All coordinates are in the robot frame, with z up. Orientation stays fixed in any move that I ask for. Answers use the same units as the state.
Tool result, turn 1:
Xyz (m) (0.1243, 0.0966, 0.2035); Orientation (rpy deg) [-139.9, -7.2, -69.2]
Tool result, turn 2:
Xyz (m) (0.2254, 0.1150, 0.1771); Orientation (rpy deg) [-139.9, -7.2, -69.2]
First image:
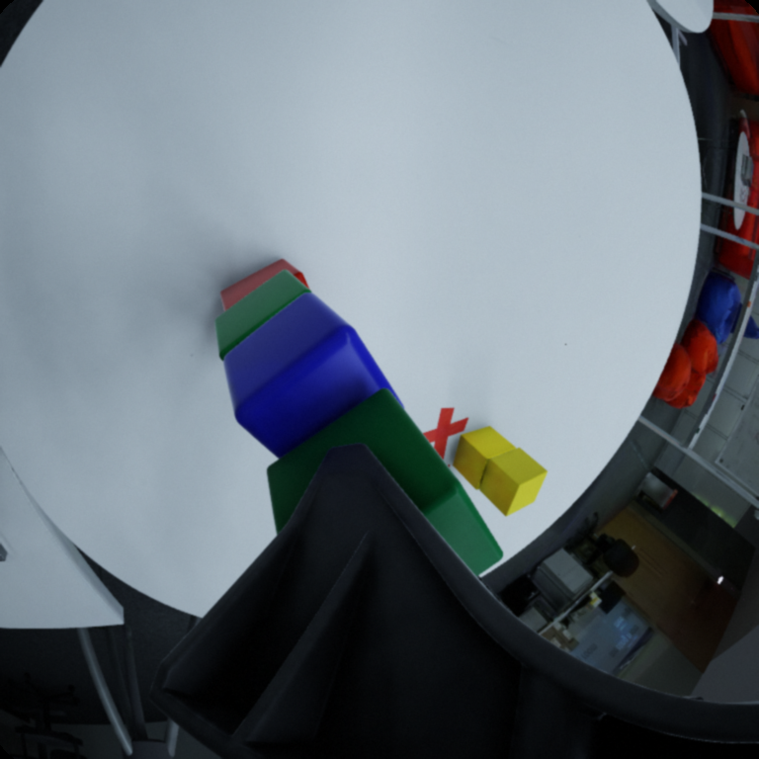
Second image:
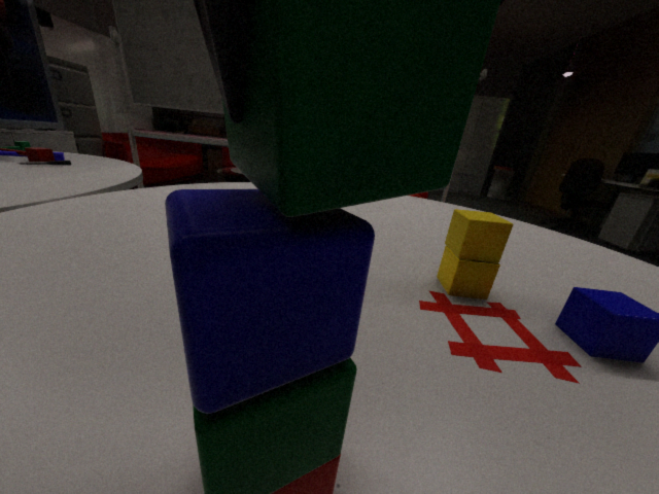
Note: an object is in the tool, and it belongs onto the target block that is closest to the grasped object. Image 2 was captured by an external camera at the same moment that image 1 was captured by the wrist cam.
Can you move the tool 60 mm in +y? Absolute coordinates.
(0.2254, 0.1750, 0.1771)

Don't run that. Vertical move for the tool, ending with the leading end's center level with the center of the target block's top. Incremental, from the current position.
(0.0000, 0.0000, -0.0086)

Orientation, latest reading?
[-139.9, -7.2, -69.2]
